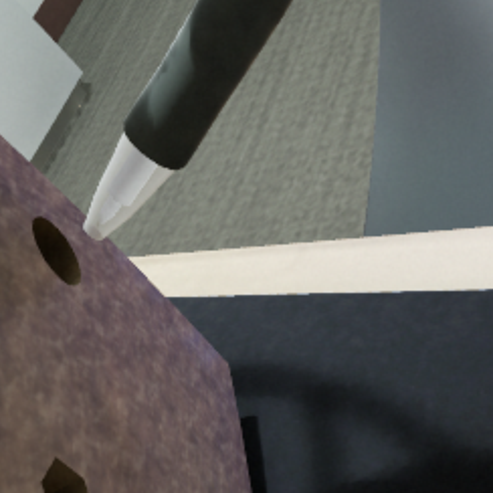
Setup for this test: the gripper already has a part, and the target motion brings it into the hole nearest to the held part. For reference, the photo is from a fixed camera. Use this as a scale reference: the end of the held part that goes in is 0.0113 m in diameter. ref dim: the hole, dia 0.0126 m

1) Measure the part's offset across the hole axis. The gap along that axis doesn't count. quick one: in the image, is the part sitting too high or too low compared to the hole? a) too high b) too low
b

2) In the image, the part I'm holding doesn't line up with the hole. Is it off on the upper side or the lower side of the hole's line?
lower

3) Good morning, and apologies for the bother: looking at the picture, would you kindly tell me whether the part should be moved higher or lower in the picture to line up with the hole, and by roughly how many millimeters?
Higher, by 1 mm

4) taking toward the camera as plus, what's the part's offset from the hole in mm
+1 mm

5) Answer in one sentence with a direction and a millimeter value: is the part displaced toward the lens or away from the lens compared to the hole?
It is displaced 1 mm toward the lens.

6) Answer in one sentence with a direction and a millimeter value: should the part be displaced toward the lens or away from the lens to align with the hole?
It should be displaced 1 mm away from the lens.

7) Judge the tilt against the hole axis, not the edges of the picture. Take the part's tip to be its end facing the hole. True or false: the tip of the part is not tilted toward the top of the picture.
True

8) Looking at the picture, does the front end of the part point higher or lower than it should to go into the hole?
lower

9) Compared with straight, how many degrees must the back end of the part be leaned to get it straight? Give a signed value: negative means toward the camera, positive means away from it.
+7°

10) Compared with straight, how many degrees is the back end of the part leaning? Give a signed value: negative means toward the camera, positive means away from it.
-7°
